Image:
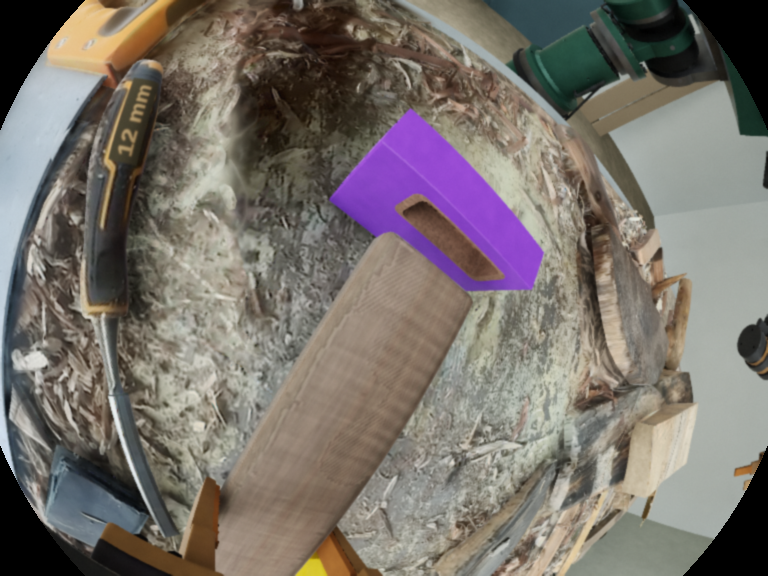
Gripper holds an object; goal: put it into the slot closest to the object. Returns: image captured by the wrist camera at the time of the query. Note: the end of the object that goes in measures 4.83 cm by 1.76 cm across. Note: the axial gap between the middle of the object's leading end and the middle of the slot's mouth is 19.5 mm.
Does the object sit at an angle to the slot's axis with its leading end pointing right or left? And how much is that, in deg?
right, 1 degree

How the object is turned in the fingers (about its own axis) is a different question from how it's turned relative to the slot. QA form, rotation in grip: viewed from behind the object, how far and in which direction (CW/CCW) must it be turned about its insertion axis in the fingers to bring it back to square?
2° CW

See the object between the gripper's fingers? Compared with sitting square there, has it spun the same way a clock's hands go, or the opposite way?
It has spun the opposite way to a clock's hands, by 2°.

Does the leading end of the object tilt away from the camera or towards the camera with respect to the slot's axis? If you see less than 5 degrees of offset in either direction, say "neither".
neither

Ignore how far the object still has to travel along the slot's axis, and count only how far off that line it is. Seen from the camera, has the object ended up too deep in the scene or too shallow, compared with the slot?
Too shallow

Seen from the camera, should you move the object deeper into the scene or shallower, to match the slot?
Deeper

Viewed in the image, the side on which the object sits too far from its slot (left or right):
Left

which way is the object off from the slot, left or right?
left

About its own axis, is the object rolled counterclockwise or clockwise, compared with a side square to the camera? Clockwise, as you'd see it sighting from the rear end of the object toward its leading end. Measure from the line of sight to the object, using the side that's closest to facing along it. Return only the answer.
clockwise

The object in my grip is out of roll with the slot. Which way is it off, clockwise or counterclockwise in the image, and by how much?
Counterclockwise, by 2°.

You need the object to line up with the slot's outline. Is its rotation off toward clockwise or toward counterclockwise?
It's off toward counterclockwise.
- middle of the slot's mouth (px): (452, 243)
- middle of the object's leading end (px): (427, 267)
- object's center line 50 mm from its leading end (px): (363, 376)
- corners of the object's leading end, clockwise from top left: (376, 236), (393, 227), (477, 299), (453, 299)
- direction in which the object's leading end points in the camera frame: [0.51, -0.82, 0.25]
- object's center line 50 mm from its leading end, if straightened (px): (365, 377)
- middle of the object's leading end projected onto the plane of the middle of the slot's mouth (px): (447, 231)
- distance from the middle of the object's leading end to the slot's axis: 8.0 mm
